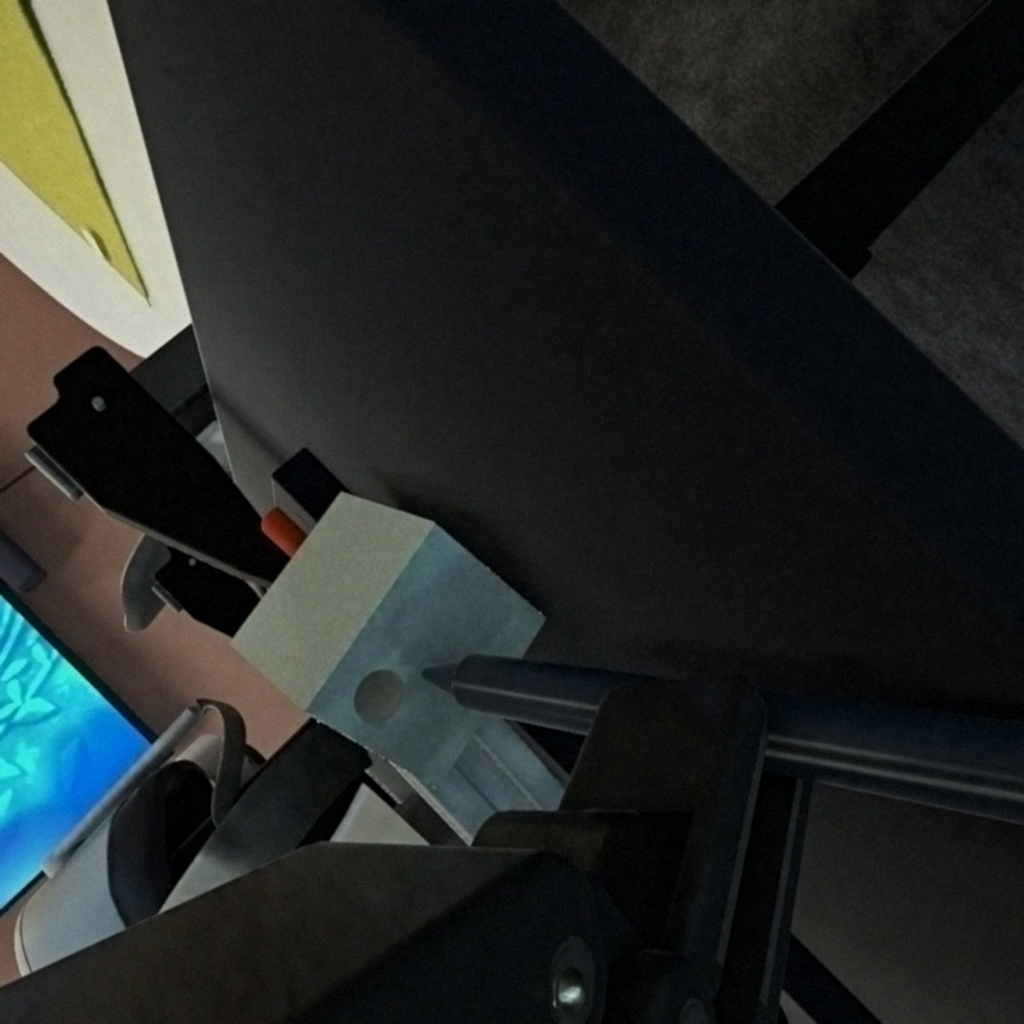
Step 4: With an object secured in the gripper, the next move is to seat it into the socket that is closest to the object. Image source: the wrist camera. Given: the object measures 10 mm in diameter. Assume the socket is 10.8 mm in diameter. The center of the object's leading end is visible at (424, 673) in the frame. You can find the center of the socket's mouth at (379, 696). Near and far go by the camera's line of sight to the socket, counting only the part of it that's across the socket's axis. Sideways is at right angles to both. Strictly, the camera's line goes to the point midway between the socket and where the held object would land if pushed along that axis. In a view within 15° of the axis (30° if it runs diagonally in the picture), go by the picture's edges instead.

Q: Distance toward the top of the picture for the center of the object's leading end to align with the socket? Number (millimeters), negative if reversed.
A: -8

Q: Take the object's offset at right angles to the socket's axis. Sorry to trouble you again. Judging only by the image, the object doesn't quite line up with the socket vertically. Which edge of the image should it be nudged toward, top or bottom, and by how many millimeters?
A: Bottom, 8 mm

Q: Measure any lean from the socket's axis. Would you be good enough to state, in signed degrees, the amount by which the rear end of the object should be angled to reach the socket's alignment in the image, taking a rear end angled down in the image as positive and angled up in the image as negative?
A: +13°

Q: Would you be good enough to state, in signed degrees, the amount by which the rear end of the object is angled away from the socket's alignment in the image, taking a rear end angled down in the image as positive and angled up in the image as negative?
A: -13°

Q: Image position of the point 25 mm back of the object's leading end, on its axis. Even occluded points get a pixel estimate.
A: (516, 688)

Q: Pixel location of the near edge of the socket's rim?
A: (359, 683)

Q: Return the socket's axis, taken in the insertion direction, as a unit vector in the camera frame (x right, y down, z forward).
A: [-0.58, -0.15, 0.80]

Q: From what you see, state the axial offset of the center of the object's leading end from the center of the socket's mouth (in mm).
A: 9

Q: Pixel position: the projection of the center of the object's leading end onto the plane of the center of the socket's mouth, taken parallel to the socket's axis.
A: (400, 658)
